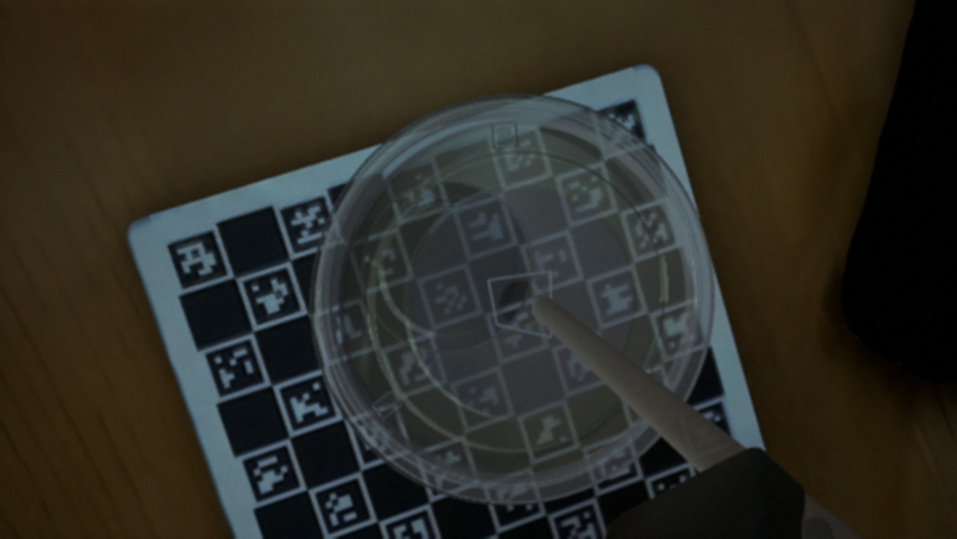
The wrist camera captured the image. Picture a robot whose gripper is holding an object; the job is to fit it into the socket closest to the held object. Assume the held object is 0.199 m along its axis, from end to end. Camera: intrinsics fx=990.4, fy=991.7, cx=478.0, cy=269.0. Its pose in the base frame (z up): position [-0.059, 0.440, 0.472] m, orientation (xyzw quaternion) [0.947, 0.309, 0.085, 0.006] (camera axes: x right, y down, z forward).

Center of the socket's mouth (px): [528, 303]
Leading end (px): [544, 309]
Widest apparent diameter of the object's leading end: 25 px
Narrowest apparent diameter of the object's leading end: 24 px
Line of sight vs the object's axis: 13.4°
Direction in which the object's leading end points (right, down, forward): [-0.11, -0.11, 0.99]
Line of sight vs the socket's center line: 13.2°
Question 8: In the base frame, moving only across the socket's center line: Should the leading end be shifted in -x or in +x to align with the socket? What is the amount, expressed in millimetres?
-x, 3.6 mm
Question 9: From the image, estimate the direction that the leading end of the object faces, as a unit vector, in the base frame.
[0.01, 0.07, -1.00]
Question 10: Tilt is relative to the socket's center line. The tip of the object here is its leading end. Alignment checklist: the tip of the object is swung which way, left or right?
right
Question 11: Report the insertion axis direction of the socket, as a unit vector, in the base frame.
[0.00, 0.00, -1.00]
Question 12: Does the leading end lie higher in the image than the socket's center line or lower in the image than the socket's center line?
Lower
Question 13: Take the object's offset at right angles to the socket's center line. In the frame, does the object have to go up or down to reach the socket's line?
It has to go up in the frame.
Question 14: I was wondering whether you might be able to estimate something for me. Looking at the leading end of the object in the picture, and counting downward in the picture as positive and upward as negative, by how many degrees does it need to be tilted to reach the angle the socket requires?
+2.6°
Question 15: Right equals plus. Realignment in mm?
-3.5 mm
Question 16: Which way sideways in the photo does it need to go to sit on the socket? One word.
left
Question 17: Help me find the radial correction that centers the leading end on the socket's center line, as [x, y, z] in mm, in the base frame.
[-3.6, -1.0, 0.0]
